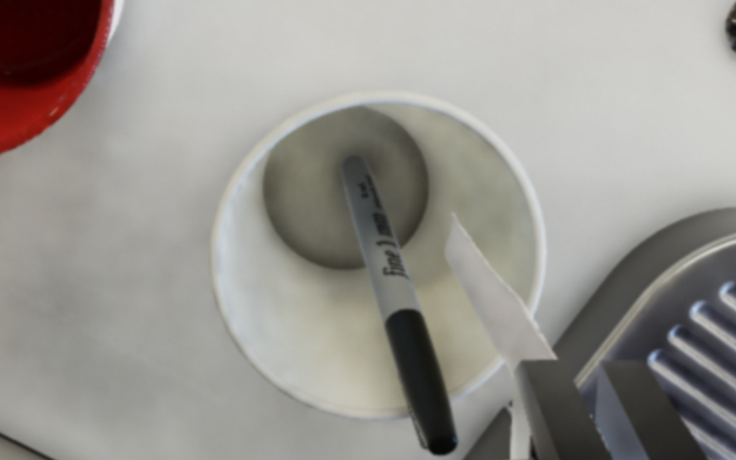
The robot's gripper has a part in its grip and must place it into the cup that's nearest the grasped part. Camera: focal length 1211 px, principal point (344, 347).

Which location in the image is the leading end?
(453, 240)

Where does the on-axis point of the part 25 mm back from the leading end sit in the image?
(463, 258)

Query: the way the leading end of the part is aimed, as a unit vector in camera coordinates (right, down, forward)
[-0.01, -0.26, 0.97]

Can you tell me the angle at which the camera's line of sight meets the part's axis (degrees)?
12

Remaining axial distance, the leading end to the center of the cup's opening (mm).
Can't tell exactly when looking along the axis: probably 0 to 22 mm. A look from the side would settle it.

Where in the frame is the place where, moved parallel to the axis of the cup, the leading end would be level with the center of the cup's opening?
(452, 240)

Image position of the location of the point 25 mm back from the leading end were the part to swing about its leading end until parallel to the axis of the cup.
(470, 262)

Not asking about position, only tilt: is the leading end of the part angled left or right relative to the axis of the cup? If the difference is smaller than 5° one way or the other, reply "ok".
ok

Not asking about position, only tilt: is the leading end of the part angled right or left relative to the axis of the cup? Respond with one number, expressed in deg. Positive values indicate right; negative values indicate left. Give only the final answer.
4

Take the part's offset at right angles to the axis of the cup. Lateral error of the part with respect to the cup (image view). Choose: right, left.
Right

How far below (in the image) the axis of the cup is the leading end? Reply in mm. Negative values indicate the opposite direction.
-5.9

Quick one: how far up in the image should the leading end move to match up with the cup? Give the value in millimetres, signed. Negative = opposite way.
-5.9

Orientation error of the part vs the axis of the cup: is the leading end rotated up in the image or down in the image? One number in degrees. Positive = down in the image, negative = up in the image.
2

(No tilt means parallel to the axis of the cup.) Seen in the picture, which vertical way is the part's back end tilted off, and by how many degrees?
Up, 2°
